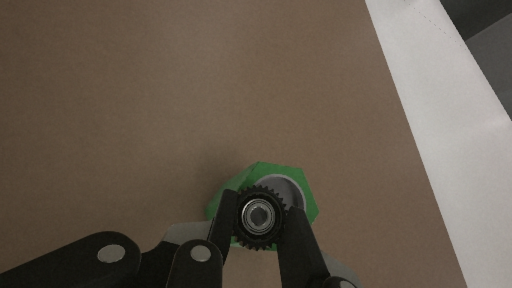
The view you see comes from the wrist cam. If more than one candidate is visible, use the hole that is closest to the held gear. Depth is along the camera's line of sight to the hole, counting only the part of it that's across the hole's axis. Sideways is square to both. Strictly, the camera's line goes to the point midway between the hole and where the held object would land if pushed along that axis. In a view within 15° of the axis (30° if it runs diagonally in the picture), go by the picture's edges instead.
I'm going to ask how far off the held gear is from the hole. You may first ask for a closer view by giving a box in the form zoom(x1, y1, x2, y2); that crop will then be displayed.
zoom(150, 88, 350, 288)
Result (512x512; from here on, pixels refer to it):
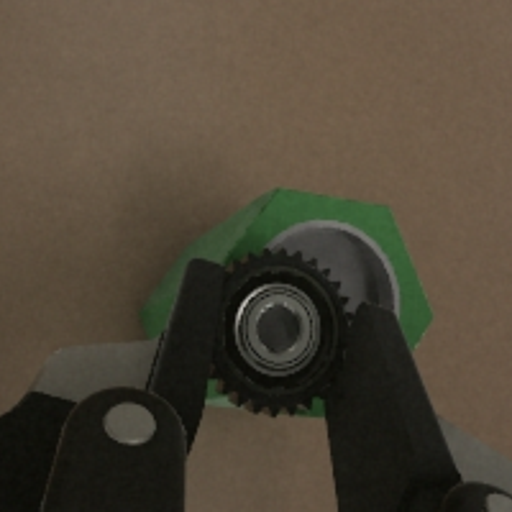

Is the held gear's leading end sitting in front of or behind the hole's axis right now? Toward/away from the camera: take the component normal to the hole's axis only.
In front

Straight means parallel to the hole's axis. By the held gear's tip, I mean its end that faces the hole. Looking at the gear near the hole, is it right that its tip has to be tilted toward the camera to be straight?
Yes

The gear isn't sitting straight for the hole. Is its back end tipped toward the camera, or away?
Toward
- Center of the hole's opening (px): (324, 302)
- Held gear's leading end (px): (266, 331)
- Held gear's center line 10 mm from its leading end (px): (276, 328)
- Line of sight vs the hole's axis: 20 degrees
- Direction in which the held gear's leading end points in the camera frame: [-0.20, 0.35, 0.92]
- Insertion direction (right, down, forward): [-0.25, 0.18, 0.95]
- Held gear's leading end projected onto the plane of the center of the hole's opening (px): (263, 329)
